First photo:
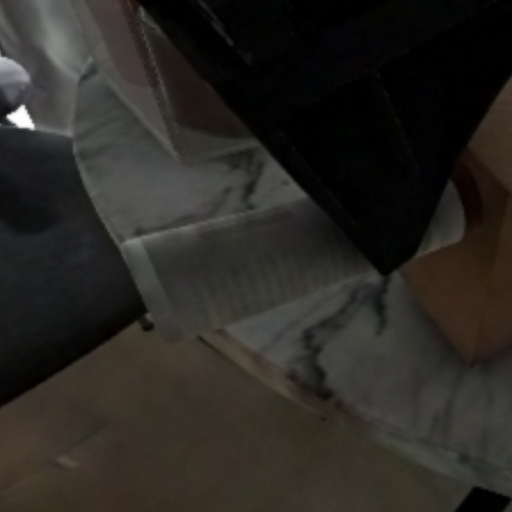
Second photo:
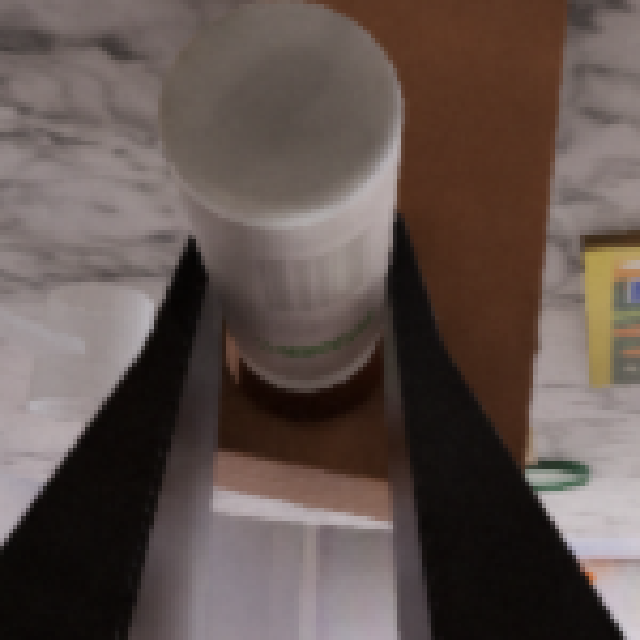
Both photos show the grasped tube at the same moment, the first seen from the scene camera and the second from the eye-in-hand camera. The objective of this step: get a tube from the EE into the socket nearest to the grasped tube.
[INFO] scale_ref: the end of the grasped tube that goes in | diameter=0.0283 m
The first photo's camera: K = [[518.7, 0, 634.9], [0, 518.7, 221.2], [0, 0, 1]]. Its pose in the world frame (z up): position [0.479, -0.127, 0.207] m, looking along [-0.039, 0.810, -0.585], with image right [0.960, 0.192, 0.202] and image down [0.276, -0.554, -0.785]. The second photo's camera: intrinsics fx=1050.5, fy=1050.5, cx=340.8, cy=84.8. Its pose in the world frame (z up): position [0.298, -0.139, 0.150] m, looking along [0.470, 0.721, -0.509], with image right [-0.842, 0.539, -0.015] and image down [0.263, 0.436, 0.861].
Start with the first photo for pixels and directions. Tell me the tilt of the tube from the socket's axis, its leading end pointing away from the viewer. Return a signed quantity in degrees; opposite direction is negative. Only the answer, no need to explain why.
0
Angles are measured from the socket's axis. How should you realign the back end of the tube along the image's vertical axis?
Tilt it down
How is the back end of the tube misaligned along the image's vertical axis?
Tilted up
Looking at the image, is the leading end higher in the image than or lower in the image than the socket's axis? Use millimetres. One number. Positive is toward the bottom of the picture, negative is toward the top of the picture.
2
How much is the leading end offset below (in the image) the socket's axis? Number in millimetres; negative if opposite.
2
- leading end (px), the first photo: (443, 205)
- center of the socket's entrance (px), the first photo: (458, 193)
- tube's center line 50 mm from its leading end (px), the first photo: (286, 253)
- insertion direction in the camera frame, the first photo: [0.66, -0.33, 0.67]
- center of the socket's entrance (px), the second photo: (309, 338)
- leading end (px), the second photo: (306, 312)
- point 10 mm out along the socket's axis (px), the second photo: (306, 321)
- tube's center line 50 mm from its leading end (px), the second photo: (293, 205)
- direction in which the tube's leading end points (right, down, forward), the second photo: [0.01, 0.49, 0.87]
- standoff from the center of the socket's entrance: 6 mm
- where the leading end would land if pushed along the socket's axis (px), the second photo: (308, 323)
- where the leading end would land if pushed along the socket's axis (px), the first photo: (458, 199)
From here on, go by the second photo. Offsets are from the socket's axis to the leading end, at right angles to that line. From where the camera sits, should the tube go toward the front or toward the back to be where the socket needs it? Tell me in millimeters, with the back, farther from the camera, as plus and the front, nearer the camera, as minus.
-3 mm
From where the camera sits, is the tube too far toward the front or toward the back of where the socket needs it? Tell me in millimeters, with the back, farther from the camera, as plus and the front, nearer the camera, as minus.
+3 mm
